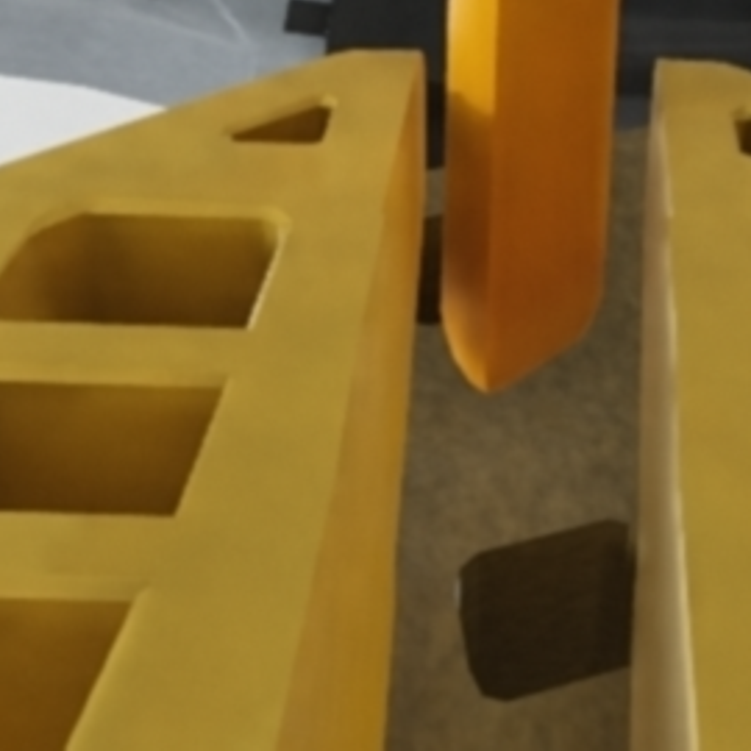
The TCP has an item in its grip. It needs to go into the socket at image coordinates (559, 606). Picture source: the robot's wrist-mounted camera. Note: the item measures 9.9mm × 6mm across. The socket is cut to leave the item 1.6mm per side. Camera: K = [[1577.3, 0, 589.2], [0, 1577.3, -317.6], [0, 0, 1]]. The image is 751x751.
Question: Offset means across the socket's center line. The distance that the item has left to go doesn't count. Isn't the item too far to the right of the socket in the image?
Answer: No

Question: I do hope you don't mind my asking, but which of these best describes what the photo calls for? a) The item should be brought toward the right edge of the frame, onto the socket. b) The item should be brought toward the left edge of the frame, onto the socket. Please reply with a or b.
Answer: a

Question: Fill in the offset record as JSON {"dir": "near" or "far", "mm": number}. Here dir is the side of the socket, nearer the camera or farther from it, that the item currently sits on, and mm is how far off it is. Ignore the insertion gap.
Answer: {"dir": "far", "mm": 9}

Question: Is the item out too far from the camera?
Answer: Yes

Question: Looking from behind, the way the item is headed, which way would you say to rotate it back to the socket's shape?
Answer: Clockwise.
